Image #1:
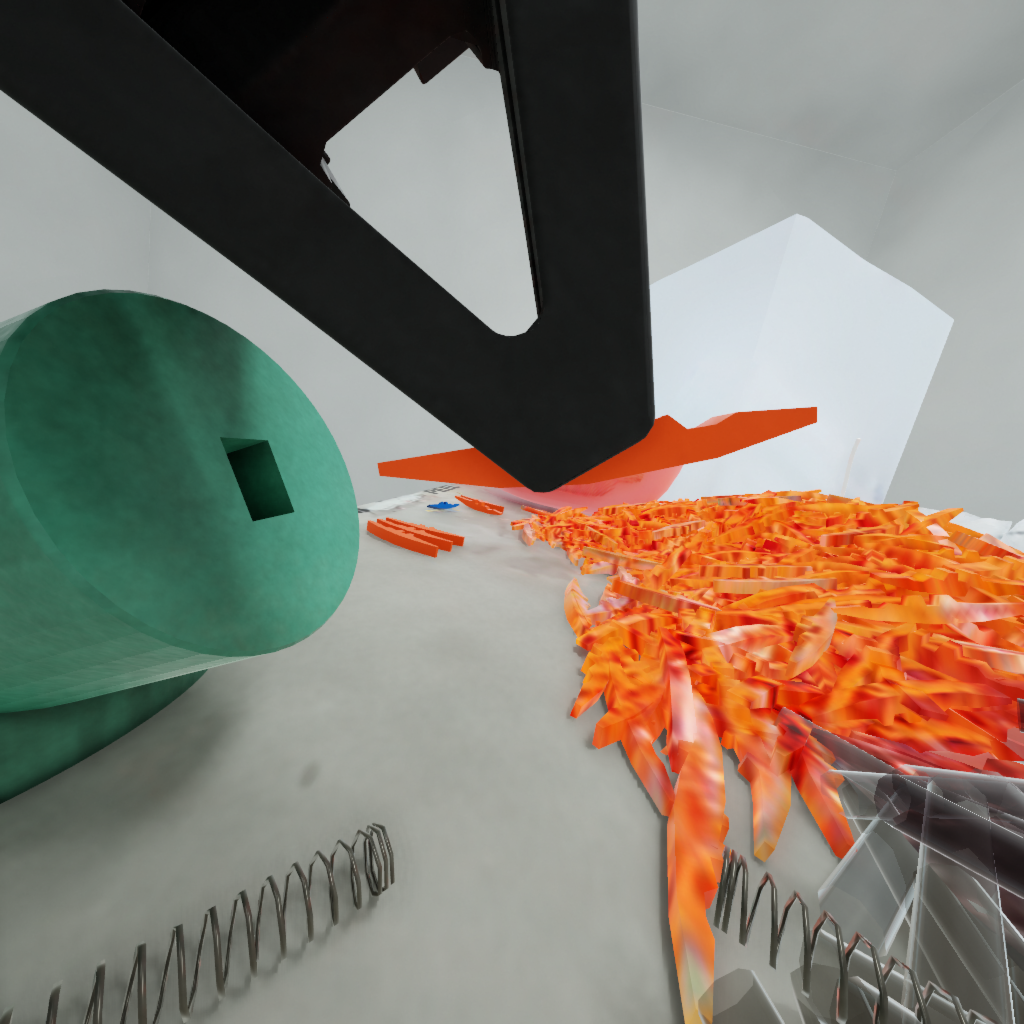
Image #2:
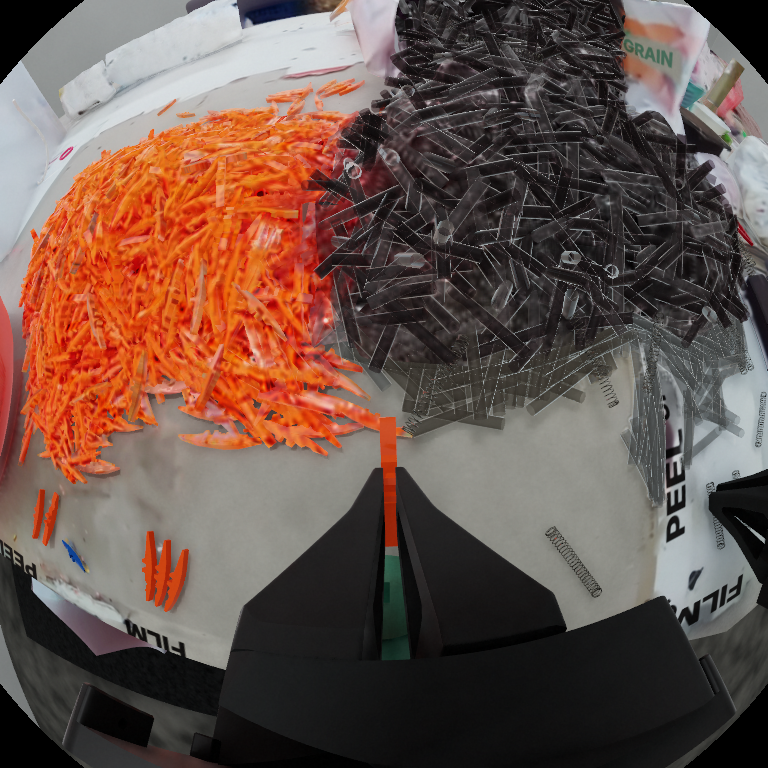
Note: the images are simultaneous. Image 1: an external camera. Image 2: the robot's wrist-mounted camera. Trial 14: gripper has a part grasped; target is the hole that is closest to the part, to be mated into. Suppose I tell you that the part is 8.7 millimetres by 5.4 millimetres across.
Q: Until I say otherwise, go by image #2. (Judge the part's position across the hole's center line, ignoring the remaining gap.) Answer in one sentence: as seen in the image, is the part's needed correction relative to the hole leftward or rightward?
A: Its needed correction is leftward.
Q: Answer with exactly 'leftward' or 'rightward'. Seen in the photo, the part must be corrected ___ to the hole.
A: leftward
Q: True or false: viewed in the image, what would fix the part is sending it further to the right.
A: False
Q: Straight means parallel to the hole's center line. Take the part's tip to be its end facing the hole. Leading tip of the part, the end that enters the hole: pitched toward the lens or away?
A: Toward the lens
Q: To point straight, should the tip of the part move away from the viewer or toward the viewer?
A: away
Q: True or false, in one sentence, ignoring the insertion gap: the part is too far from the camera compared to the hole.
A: True, it is too far from the camera.
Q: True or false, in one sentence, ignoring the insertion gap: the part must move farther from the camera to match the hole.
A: False, it must not move farther from the camera.
